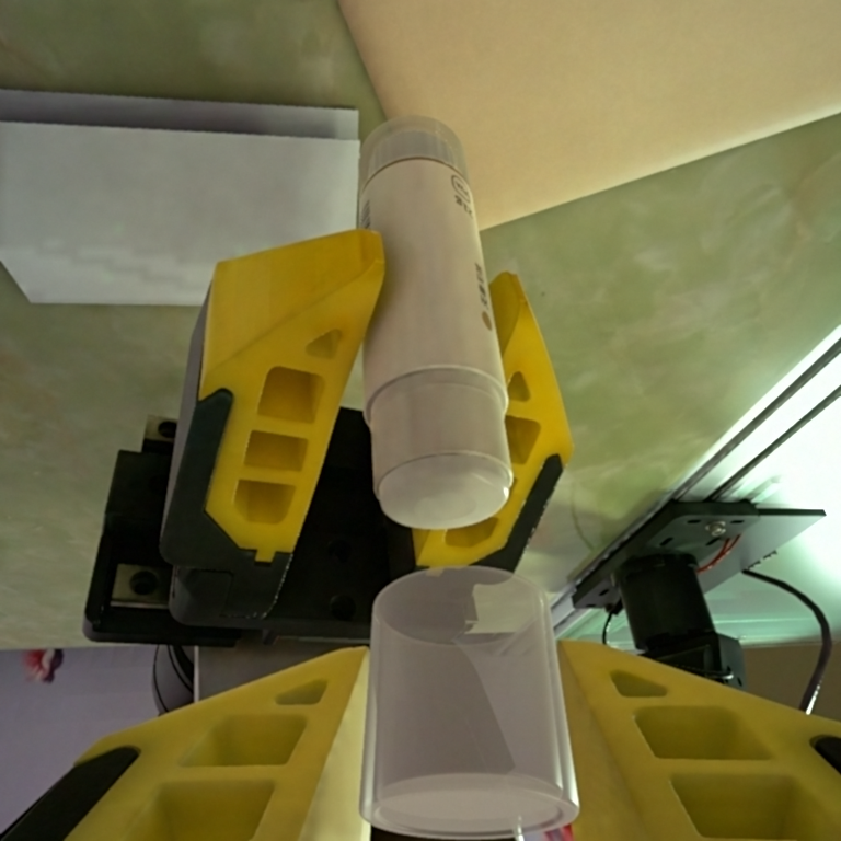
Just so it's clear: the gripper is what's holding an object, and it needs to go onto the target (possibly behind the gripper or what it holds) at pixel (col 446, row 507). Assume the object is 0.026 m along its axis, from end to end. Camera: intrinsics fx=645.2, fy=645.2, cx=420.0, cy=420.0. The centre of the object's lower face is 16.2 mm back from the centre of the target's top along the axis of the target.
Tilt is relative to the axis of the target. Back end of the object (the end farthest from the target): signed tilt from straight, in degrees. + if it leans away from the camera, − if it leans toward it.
-10°
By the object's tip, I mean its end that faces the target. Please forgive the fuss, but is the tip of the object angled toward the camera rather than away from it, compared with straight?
No
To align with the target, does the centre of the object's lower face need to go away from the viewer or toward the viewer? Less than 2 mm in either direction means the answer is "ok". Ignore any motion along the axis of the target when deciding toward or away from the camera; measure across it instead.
ok
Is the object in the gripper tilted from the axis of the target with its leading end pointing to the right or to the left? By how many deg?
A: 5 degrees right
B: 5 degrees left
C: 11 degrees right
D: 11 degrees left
A
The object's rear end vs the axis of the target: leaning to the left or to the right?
Left
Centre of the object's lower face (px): (460, 609)
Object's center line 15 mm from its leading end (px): (464, 717)
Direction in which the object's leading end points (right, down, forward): [0.01, -0.73, 0.68]
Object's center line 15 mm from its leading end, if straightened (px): (474, 722)
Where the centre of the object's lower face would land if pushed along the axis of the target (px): (448, 508)
